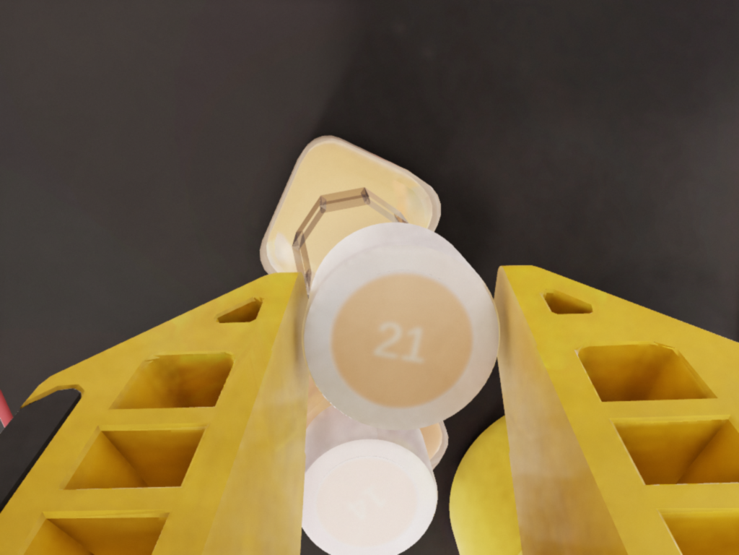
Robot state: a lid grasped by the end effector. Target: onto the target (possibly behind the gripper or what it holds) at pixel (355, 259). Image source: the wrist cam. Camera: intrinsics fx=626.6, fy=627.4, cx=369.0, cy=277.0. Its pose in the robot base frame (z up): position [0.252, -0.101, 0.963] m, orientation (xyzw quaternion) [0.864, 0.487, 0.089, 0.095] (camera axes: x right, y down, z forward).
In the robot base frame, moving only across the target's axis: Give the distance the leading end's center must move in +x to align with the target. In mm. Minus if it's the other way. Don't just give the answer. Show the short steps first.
Move right ≈ -6.0 mm, along [0.51, 0.86, 0.00]
Move down in the image ≈ -5.9 mm, along [0.86, -0.51, 0.00]
x: -6.0 × 0.51 + -5.9 × 0.86 = -8.1 mm
So: -8.1
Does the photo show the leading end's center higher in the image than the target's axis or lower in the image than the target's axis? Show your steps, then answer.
Leading end at x=393, y=304, target at x=355, y=259
Gap along the axis ≈ 9.1 mm
Pushed straight on, it lands at x=388, y=290
Its miss has a component of 31.5 px down in the image
Scale that way ≈ 5.32 px/mm
Offset = 31.5 / 5.32 = 5.9 mm
So: Lower
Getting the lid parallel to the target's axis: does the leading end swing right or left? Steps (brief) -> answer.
Leading end at x=393, y=304
10 mm back along its center line: x=397, y=322
If it were straight, that would be at x=399, y=323
The difference has a component of 2.1 px left
At about 6.45 px/mm, that's 2.1 / 6.45 = 0.3 mm
Its tail end leans asin(0.3 / 10) = 2° that way, so its leading end points right
So: Left
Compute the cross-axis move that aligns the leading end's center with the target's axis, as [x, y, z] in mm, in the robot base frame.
[-8.2, -2.2, 0.0]
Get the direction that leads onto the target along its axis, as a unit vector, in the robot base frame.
[0.00, 0.00, -1.00]
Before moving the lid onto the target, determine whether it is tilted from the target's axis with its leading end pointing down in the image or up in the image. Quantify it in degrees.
Down, 1°
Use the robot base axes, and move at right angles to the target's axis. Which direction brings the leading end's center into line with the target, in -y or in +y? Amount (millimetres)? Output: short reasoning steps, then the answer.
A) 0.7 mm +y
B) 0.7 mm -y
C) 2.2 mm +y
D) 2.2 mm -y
Move right ≈ -6.0 mm, along [0.51, 0.86, 0.00]
Move down in the image ≈ -5.9 mm, along [0.86, -0.51, 0.00]
y: -6.0 × 0.86 + -5.9 × -0.51 = -2.2 mm
So: D
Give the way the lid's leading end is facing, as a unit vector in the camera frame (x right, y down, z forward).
[-0.03, -0.23, 0.97]
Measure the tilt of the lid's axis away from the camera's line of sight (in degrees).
16°
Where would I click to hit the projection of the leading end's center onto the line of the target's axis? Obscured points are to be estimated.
x=357, y=271
